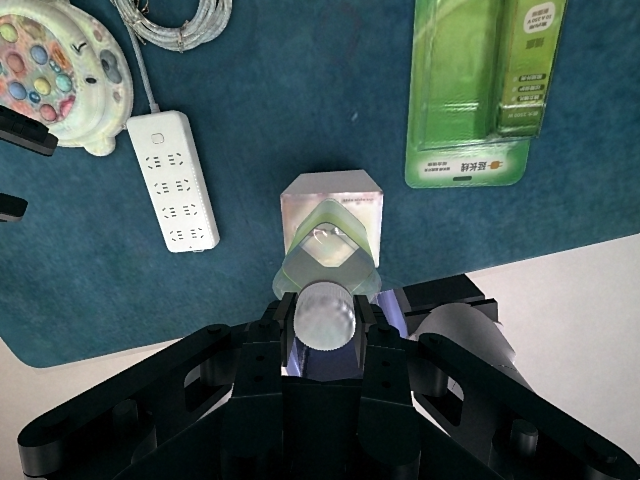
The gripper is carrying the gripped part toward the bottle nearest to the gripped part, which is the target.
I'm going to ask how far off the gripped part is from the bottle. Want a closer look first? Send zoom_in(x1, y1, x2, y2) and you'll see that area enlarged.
zoom_in(260, 260, 360, 360)
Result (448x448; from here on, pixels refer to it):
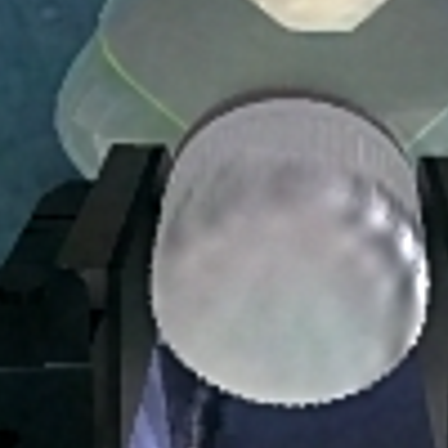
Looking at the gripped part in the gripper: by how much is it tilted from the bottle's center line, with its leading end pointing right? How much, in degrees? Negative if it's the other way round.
-1
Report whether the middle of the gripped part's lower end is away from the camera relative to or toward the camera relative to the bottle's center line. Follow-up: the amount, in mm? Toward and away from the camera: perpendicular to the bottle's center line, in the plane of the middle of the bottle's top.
0.5 mm toward
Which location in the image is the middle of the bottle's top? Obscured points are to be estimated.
[289, 199]
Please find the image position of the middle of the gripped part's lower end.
[291, 209]
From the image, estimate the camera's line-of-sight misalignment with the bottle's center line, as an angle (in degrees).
33
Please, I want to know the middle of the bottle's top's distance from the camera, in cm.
16.3 cm
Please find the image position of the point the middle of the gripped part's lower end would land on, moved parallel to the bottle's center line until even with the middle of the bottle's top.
[292, 197]
